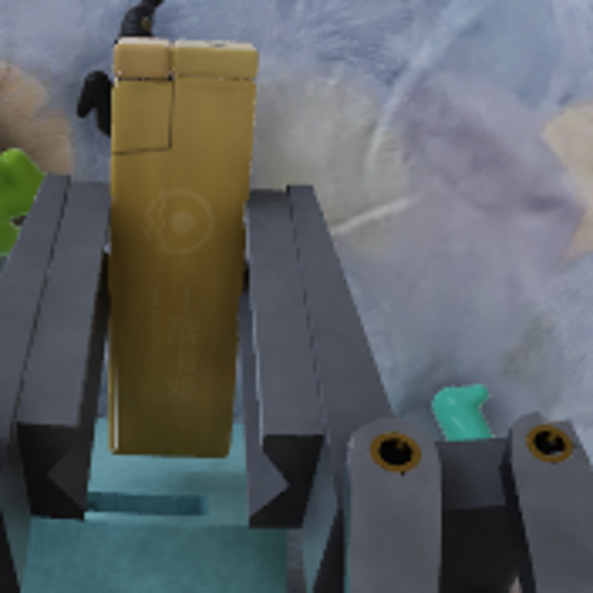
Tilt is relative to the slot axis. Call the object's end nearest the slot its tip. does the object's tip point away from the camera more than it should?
yes
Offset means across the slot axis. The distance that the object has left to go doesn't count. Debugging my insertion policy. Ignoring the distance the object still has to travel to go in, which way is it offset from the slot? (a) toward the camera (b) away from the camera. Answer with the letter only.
b
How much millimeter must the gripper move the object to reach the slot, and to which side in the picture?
5.4 mm to the left
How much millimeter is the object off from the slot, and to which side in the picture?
5.4 mm to the right
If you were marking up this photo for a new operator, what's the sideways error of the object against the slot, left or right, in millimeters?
Right, 5.4 mm
